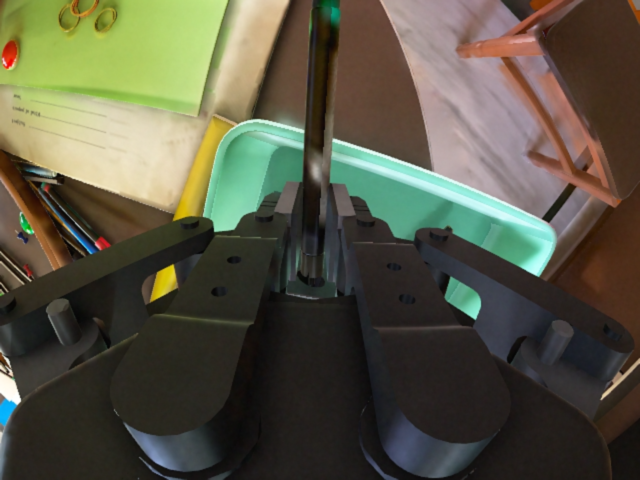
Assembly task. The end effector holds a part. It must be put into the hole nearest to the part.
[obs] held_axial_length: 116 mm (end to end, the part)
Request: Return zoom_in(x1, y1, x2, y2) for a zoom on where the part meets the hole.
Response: zoom_in(230, 220, 360, 350)
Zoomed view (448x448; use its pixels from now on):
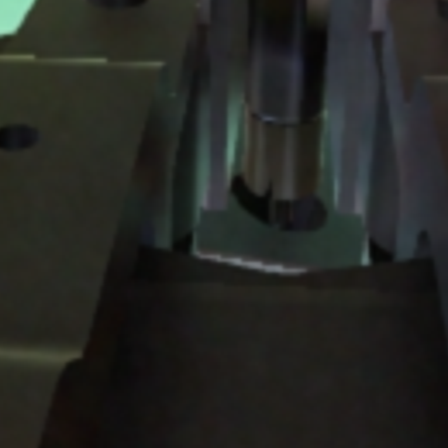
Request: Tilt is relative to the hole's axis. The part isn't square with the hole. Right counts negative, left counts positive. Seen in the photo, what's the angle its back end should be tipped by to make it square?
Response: -14.9°
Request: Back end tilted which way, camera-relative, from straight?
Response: Toward the camera.
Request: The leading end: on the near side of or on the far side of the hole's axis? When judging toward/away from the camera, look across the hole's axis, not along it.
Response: Near side
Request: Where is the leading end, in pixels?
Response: (280, 226)
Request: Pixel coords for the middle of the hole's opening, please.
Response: (279, 201)
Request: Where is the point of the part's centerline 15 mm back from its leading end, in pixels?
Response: (285, 125)
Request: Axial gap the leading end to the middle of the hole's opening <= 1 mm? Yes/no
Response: Yes
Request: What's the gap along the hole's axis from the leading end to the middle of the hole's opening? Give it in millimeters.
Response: 0.8 mm
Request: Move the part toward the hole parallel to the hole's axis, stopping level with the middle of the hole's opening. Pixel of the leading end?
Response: (278, 231)
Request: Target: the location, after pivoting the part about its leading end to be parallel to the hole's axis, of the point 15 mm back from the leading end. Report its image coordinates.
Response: (318, 128)
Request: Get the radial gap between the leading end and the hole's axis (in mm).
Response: 7.0
